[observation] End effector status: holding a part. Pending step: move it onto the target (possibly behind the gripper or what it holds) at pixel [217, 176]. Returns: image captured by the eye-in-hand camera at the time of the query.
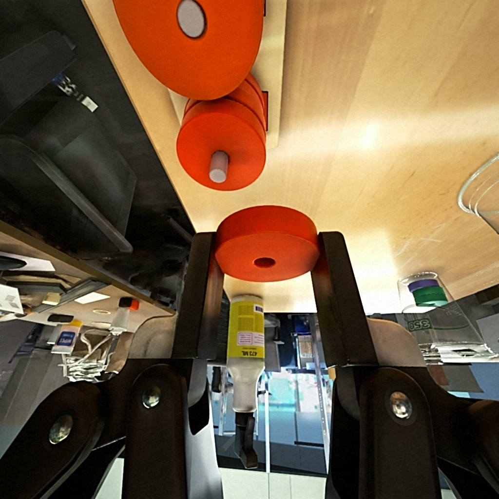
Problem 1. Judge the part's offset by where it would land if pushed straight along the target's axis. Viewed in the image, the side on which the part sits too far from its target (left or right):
Right

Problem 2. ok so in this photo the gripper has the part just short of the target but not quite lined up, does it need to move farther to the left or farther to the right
farther to the left

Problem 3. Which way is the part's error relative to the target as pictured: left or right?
Right

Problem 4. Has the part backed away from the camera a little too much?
Yes

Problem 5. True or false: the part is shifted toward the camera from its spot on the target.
False
